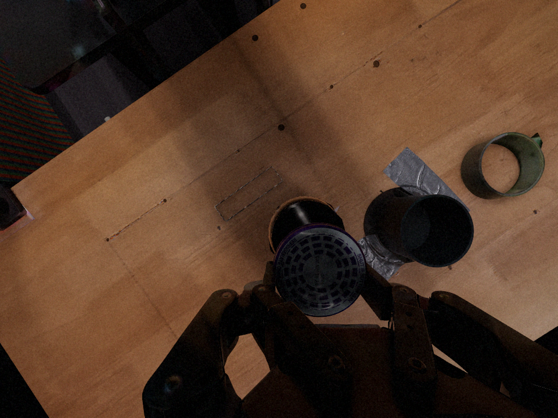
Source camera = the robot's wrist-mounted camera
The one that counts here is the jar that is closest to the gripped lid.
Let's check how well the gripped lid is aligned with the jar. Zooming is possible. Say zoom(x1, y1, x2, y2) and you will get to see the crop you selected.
zoom(230, 200, 420, 390)
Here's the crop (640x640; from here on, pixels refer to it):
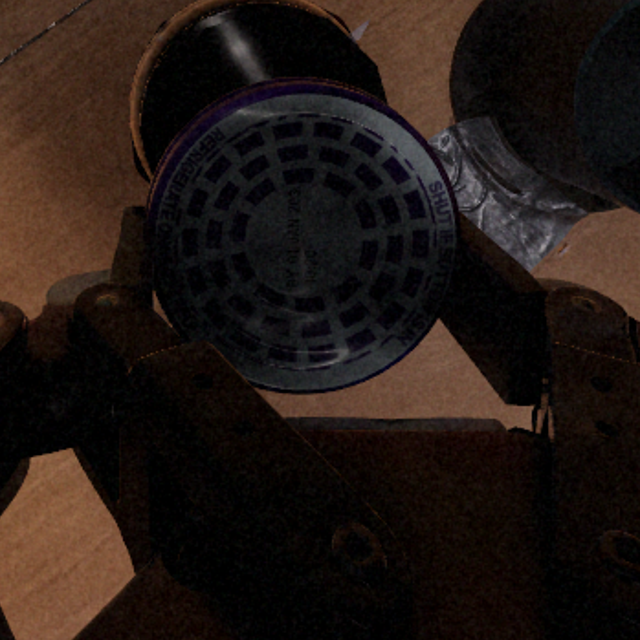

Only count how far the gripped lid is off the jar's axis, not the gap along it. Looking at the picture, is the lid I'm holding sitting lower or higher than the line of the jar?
lower

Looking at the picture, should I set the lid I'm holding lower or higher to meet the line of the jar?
higher

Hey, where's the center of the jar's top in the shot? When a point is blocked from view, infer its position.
(266, 129)

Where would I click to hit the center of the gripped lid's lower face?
(296, 228)

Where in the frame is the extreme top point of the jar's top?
(266, 2)

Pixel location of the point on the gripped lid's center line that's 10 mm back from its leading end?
(306, 244)

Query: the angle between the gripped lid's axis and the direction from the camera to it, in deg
22

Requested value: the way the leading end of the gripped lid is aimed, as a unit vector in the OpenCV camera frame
[-0.01, -0.05, 1.00]

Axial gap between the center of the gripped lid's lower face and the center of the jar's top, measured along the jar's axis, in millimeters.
Unclear from nearly end-on: roughly 0 to 18 mm. A look from the side would help.

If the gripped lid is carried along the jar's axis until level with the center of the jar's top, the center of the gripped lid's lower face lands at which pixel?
(287, 212)

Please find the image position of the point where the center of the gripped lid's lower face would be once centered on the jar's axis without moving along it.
(273, 138)
